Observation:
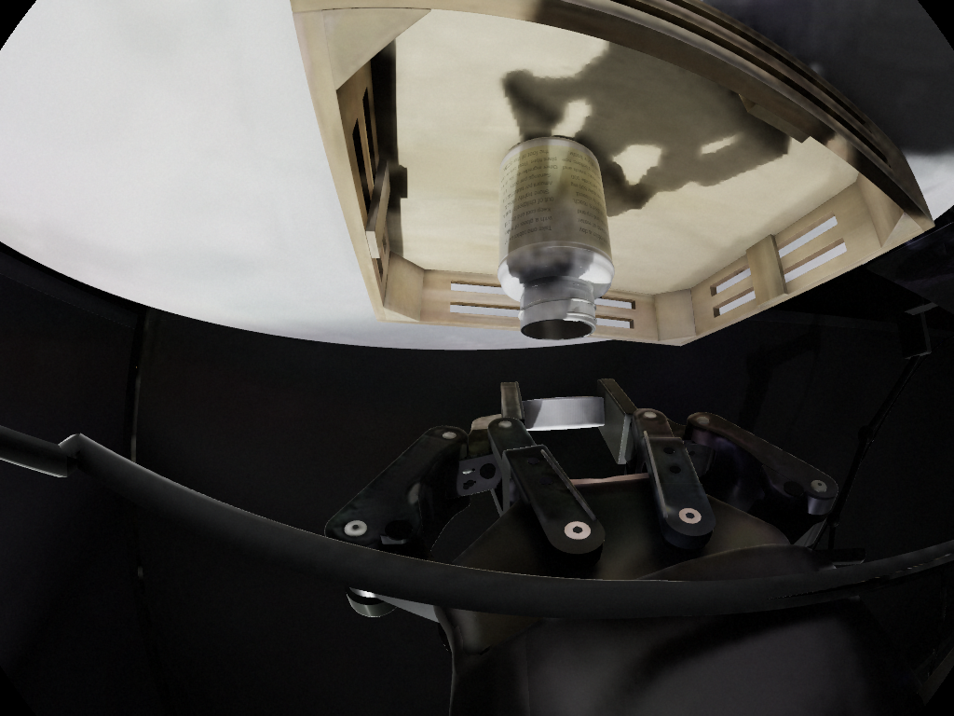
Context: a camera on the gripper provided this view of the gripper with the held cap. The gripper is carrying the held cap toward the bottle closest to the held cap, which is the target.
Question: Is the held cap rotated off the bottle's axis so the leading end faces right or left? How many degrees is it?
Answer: left, 3.0 degrees
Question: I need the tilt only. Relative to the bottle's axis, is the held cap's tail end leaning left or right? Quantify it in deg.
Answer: right, 3.0 degrees
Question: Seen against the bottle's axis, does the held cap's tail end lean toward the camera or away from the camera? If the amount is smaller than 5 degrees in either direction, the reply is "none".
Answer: none
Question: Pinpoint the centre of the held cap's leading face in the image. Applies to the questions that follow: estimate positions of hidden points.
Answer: (558, 402)
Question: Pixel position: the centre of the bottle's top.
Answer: (558, 330)
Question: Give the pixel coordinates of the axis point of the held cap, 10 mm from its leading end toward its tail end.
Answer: (559, 425)
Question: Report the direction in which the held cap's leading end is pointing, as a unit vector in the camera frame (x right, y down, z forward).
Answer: [-0.03, -0.98, 0.21]
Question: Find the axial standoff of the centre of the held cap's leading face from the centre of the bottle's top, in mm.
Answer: 32.8 mm
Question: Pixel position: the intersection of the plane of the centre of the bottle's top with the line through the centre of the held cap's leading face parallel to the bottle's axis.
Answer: (557, 329)
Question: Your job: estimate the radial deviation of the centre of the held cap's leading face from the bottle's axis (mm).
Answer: 2.1 mm
